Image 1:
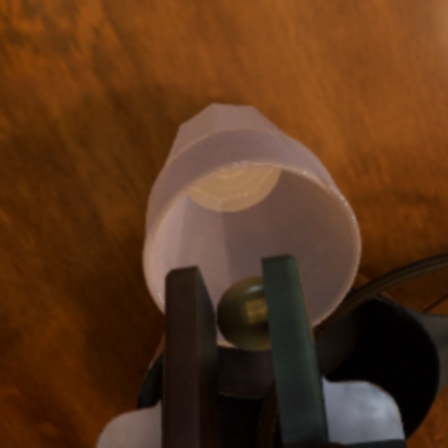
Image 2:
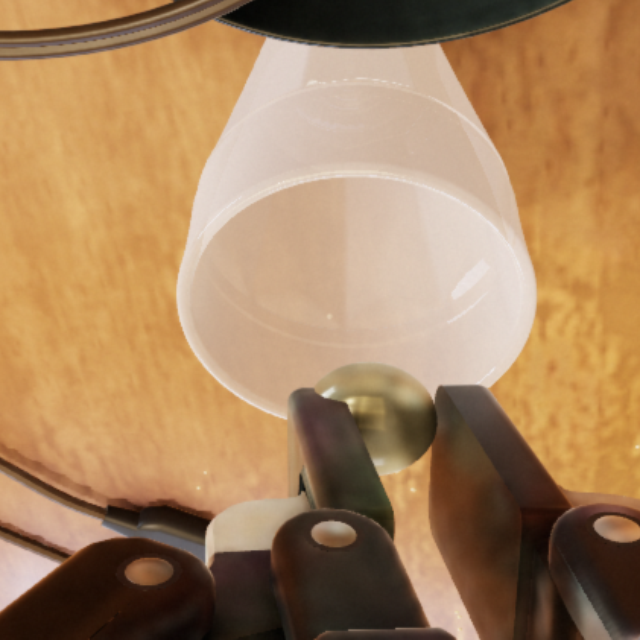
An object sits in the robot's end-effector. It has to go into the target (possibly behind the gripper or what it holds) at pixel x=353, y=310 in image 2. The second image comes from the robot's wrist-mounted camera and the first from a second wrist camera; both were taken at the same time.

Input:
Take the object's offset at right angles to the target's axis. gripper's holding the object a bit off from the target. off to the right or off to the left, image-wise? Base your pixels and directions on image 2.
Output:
to the right
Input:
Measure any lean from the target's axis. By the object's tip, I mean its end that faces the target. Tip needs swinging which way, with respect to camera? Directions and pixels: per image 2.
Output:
Toward the camera.
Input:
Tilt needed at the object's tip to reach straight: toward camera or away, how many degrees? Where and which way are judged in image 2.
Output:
Toward, 3.0°
